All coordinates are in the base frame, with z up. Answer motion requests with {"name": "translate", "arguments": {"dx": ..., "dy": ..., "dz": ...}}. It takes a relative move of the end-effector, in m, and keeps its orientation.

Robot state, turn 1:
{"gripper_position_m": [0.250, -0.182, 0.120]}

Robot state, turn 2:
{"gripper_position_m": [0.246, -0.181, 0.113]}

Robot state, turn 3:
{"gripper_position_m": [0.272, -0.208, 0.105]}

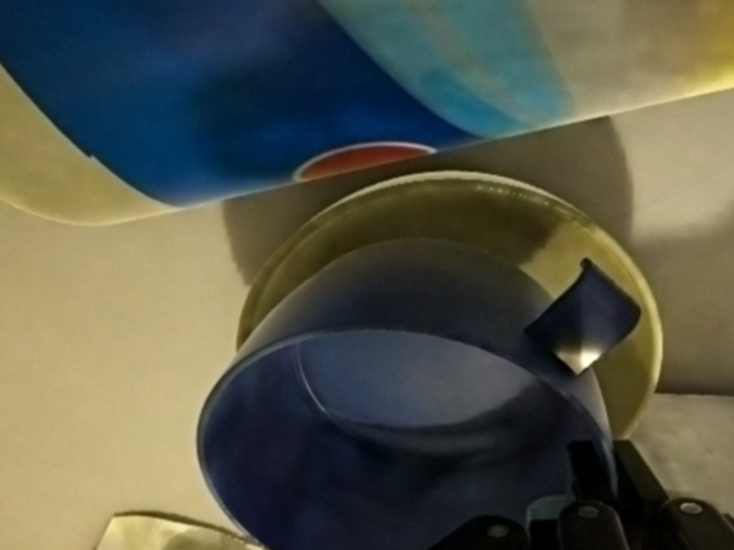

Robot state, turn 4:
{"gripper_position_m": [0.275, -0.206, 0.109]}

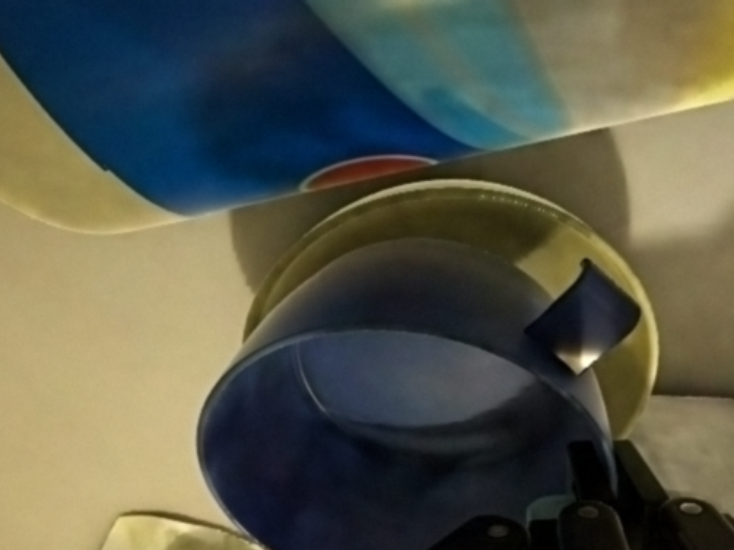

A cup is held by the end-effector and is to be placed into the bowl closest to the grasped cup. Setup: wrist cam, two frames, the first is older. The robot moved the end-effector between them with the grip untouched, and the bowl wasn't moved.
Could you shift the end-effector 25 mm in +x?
{"name": "translate", "arguments": {"dx": 0.025, "dy": 0.000, "dz": 0.000}}

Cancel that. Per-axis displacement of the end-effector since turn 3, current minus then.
[0.003, 0.002, 0.004]
